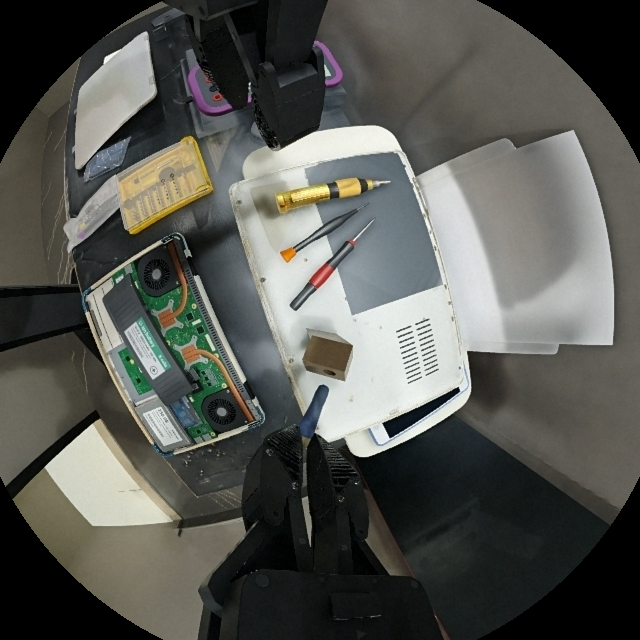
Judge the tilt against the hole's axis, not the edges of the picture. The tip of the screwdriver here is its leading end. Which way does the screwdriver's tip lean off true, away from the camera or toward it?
Toward
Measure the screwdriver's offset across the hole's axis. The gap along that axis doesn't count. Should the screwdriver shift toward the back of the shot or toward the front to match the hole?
Toward the back
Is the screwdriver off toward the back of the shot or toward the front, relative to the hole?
Toward the front
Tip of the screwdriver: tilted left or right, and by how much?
Right by 3.0°
